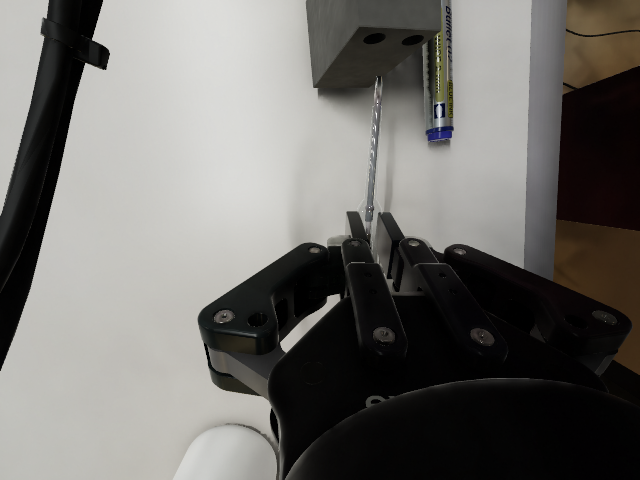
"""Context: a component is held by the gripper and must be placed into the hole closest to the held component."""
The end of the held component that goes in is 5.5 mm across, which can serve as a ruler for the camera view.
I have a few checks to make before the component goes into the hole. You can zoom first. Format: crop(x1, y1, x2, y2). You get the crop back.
crop(310, 0, 470, 160)
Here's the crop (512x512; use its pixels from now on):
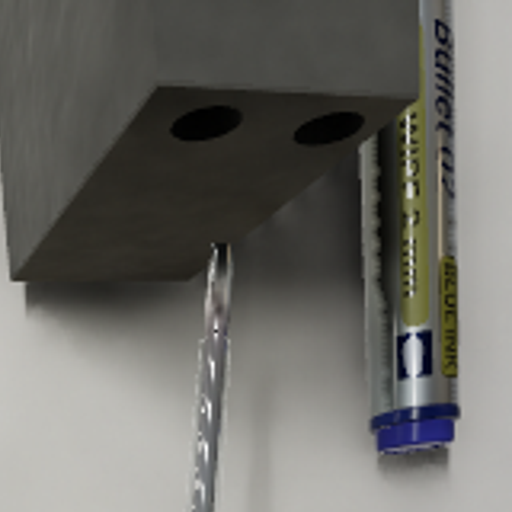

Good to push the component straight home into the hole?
No. Tilt the component's back end 8° right and 4° toward the camera, pivoting on its leading end. Shift the component 2 mm toward the camera. Then push it straight in.

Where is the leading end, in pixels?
(222, 243)

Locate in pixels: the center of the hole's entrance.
(206, 124)

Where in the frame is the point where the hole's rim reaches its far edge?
(207, 140)

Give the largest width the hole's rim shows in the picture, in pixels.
74 px

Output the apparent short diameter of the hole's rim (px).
32 px

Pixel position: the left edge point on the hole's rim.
(170, 131)

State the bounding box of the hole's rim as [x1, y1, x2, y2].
[170, 105, 242, 141]

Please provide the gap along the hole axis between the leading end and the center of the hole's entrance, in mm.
16 mm

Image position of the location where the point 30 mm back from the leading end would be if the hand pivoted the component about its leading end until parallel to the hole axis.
(232, 444)

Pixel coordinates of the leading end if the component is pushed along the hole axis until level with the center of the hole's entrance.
(217, 128)

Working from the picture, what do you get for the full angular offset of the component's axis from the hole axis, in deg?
9°
